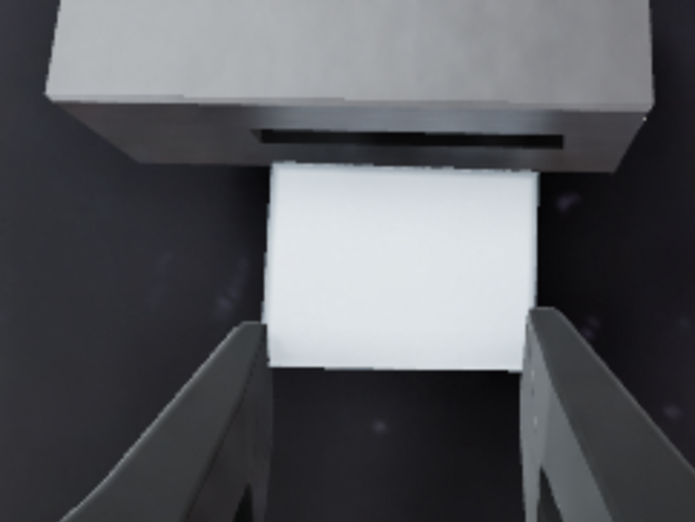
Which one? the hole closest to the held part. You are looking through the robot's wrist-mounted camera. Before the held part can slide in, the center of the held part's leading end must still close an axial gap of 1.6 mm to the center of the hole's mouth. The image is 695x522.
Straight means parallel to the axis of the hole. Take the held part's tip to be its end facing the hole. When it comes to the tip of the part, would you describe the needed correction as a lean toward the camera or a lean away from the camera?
Away

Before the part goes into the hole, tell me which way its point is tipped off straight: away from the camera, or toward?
Toward

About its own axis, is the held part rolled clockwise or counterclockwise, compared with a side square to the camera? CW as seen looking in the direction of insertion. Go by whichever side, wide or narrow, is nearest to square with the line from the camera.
Clockwise

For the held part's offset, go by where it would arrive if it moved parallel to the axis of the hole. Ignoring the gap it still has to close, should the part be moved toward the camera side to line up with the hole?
Yes

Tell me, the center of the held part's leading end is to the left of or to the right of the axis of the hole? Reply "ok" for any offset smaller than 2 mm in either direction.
ok

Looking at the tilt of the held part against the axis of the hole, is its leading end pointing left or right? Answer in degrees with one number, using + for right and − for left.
0

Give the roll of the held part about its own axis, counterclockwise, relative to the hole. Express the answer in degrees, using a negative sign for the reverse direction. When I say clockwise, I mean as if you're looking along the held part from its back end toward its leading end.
-9

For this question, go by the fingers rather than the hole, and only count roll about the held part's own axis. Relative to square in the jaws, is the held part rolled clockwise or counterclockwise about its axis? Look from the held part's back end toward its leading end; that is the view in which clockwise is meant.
Clockwise
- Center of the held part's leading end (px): (405, 167)
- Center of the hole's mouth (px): (409, 139)
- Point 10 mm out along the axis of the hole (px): (405, 241)
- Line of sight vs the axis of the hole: 77 deg
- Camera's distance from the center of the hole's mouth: 10.7 cm
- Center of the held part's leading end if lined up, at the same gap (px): (408, 154)
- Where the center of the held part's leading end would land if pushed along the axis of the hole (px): (406, 152)
